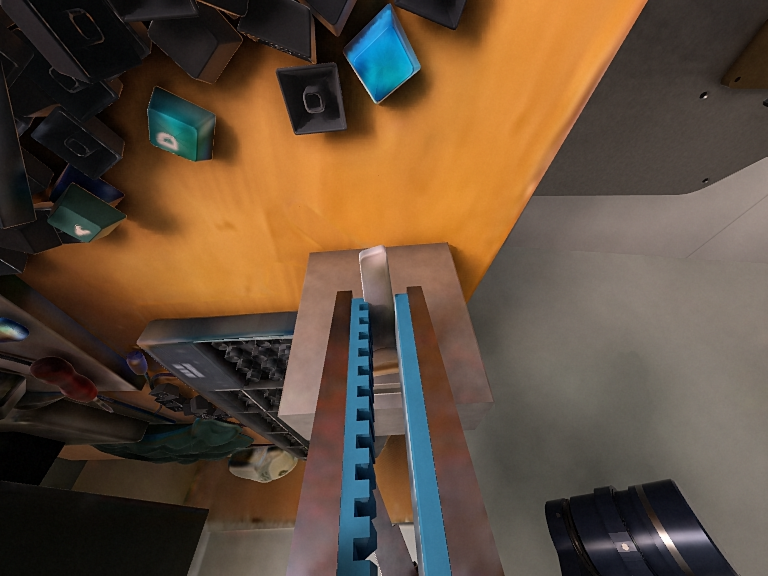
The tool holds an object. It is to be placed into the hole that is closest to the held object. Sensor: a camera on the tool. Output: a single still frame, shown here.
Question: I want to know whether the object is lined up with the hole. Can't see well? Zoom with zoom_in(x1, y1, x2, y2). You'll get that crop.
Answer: zoom_in(260, 220, 490, 450)
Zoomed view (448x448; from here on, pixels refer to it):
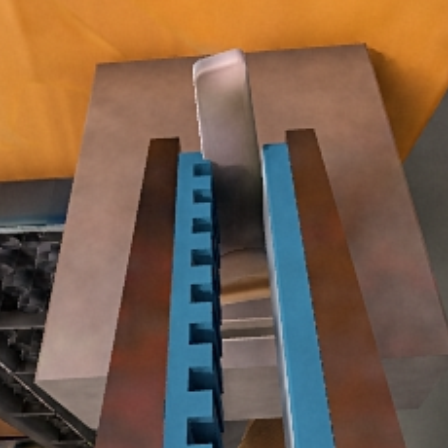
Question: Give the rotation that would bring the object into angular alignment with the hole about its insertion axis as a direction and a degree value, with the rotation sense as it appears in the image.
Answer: clockwise 7 deg
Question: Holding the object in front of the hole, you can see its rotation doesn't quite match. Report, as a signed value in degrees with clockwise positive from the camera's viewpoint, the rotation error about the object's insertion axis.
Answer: -7 degrees
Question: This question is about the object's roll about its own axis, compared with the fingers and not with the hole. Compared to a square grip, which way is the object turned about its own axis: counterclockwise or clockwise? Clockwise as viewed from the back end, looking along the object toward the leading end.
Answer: counterclockwise
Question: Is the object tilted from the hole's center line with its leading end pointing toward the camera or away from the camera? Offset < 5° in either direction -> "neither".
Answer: neither
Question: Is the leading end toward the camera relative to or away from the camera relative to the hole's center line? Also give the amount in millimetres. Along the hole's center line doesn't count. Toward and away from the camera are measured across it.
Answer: away, 5 mm
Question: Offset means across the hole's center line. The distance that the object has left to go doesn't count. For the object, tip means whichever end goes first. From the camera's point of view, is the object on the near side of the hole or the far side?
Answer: The far side.
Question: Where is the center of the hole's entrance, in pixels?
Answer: (250, 328)
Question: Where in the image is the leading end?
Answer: (248, 296)
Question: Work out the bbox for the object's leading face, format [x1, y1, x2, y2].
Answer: [190, 281, 306, 311]
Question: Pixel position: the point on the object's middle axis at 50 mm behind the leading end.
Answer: (231, 120)
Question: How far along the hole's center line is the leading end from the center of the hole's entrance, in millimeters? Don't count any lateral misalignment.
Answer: 2 mm
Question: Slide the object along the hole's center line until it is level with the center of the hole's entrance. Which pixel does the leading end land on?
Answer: (249, 300)
